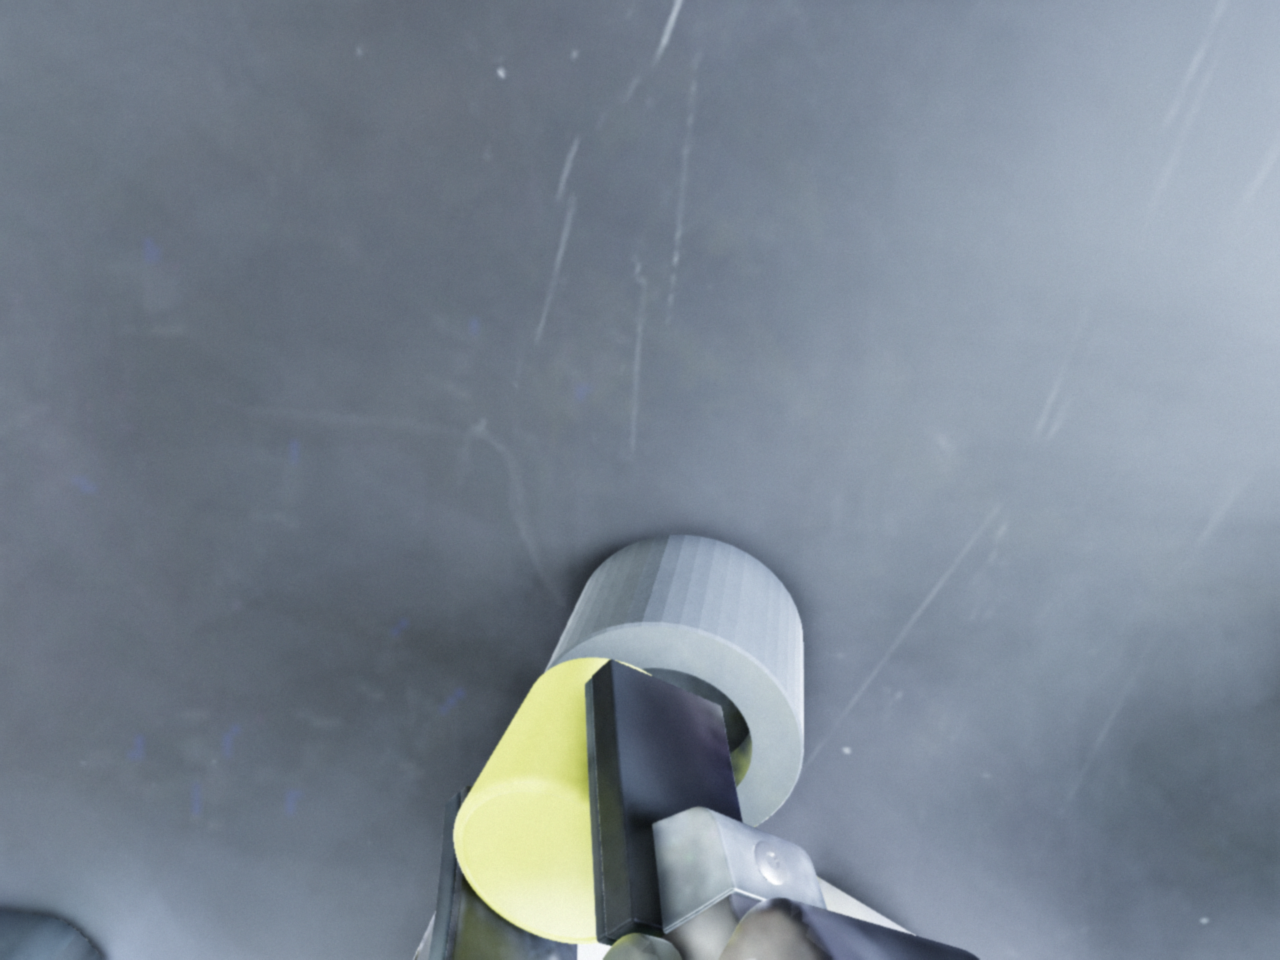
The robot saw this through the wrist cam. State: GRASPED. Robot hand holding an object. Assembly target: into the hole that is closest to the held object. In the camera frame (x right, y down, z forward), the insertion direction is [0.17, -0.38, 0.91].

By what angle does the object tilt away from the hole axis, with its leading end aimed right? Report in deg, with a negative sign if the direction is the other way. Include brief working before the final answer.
Leading end at [608, 732]
20 mm back along its center line: [570, 820]
If it were straight, that would be at [580, 822]
The difference has a component of 10.0 px left
At about 6.75 px/mm, that's 10.0 / 6.75 = 1.5 mm
Its back end leans asin(1.5 / 20) = 4° that way, so its leading end points right
So: 4

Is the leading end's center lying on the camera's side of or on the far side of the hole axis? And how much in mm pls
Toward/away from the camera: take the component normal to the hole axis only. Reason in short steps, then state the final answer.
Leading end at [608, 732], hole at [663, 741]
Gap along the axis ≈ 7.5 mm
Pushed straight in, it lands at [617, 705]
Its miss has a component of 22.4 px towards the camera
Scale that way ≈ 4.43 px/mm
Offset = 22.4 / 4.43 = 5.1 mm
So: Camera's side, 5.1 mm

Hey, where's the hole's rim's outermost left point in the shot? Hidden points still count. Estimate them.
[579, 717]

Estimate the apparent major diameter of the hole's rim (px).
176 px

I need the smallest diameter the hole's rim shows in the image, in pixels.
137 px

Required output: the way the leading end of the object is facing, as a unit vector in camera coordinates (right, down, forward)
[0.25, -0.37, 0.89]

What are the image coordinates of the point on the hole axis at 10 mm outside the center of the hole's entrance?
[654, 781]

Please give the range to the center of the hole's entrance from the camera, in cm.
15.6 cm
